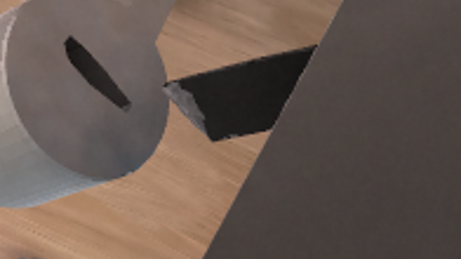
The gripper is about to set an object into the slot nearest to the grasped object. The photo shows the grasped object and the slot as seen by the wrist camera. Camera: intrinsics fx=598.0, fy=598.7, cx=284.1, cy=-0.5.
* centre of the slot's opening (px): (97, 77)
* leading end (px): (183, 114)
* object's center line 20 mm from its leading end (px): (275, 94)
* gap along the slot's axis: 13.3 mm
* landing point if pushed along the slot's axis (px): (132, 133)
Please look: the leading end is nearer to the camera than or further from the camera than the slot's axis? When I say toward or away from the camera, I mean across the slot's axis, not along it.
further
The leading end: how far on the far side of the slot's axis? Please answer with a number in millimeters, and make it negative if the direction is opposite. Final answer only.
2.8
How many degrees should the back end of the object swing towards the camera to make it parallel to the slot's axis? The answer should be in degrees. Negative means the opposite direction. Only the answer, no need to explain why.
-2
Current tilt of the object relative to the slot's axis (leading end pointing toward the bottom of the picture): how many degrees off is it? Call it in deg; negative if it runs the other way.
-6
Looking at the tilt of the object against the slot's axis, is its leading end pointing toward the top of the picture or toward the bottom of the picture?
up
